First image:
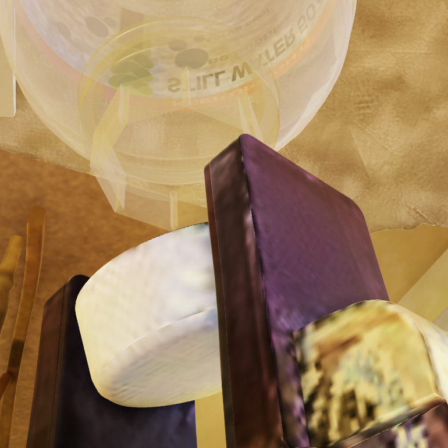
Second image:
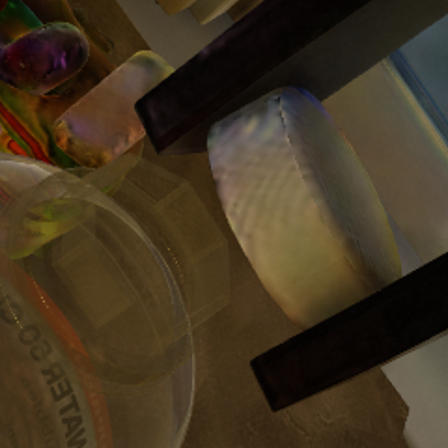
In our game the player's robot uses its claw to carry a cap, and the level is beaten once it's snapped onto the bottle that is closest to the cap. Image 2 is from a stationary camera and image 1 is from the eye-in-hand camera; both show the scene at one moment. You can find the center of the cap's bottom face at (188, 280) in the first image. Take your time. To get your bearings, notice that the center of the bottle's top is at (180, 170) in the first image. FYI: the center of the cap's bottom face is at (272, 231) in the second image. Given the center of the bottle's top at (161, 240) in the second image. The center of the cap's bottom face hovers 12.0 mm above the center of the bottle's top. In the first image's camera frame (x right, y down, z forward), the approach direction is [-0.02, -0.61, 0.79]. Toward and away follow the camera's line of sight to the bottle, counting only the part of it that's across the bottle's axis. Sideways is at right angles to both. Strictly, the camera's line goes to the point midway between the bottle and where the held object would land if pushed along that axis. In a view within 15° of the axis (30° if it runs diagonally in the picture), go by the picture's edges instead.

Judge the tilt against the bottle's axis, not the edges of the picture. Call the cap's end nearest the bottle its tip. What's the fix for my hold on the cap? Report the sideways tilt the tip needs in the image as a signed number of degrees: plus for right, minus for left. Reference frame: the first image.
14.9°

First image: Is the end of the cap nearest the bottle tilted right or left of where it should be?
left

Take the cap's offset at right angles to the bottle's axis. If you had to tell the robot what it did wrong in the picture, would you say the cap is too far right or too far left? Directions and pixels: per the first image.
I'd say it's too far right.

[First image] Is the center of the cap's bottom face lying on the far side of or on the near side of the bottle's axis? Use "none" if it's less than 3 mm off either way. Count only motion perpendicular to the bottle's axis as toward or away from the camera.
far side

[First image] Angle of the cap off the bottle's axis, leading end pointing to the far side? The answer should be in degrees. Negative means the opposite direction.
-14.7

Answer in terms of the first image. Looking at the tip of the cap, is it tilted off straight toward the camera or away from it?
Toward
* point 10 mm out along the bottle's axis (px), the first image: (181, 225)
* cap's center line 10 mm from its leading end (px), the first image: (212, 355)
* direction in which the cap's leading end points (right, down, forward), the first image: [-0.28, -0.76, 0.59]
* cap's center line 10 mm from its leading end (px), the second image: (343, 193)
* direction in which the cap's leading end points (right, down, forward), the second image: [-0.86, 0.38, 0.34]
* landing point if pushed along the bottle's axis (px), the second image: (209, 273)
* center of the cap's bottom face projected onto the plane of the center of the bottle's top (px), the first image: (186, 212)
